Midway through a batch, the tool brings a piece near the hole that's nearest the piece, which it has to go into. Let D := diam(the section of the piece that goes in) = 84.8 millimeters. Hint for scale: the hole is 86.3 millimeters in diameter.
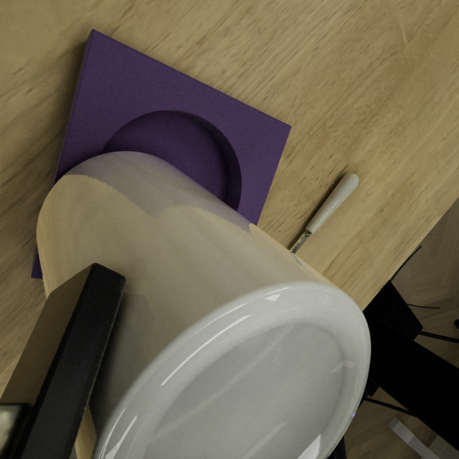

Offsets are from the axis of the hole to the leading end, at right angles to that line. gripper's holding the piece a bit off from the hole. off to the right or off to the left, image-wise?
to the left

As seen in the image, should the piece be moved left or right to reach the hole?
Right

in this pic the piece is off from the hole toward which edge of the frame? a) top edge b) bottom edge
b

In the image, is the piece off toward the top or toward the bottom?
Bottom

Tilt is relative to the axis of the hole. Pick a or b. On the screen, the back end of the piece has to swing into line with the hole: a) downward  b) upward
b

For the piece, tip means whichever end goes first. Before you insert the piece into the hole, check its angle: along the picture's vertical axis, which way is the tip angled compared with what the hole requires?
Up

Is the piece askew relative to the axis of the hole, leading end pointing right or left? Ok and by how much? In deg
left, 1 degree
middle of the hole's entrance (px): (174, 192)
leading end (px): (128, 232)
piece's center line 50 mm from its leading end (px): (156, 273)
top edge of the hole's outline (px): (169, 109)
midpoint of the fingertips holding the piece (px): (224, 311)
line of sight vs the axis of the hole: 21 degrees
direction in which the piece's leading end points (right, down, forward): [-0.47, -0.32, 0.82]
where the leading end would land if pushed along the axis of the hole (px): (127, 230)
